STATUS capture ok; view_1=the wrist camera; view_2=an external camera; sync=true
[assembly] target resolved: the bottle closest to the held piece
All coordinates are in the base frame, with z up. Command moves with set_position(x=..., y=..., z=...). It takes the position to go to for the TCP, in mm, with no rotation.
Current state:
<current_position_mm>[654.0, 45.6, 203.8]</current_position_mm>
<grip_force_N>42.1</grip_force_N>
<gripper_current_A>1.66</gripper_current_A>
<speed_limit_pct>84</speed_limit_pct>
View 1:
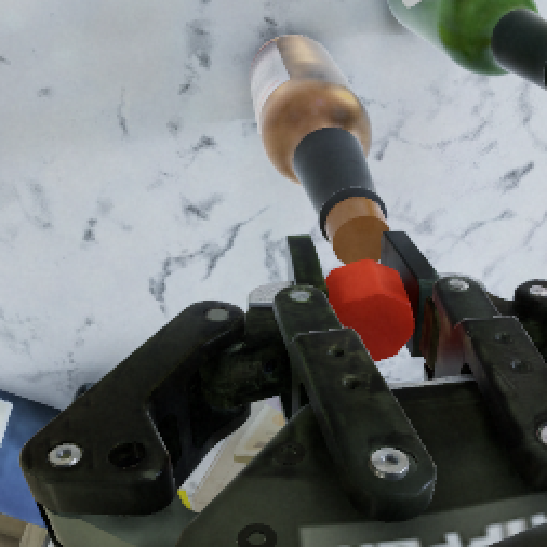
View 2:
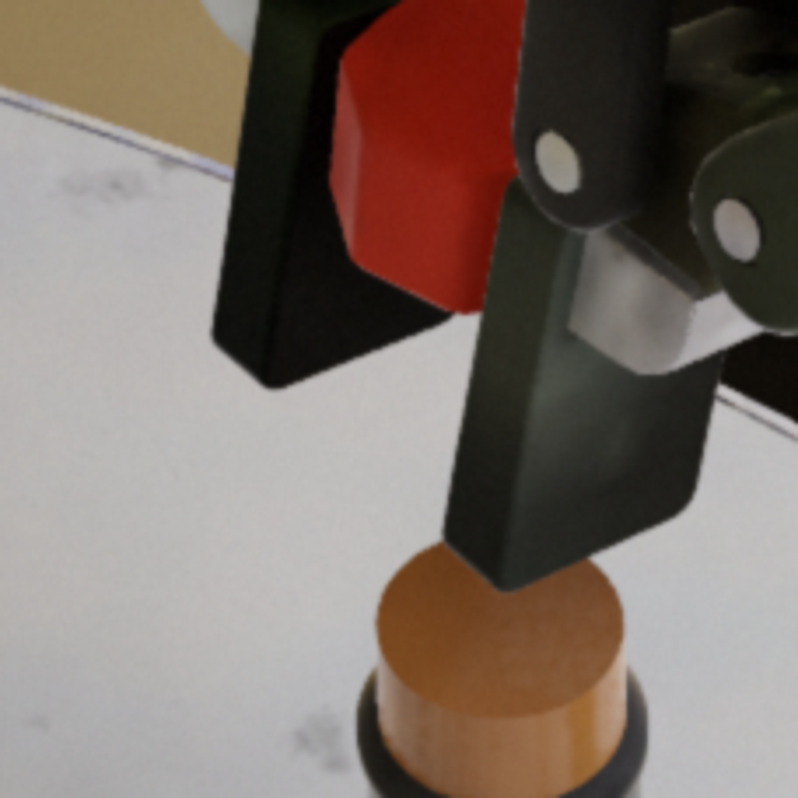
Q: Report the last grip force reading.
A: 42.1 N
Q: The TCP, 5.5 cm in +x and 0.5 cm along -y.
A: set_position(x=709.0, y=40.6, z=203.8)
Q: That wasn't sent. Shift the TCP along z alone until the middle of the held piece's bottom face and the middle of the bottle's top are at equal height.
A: set_position(x=654.0, y=45.6, z=168.0)
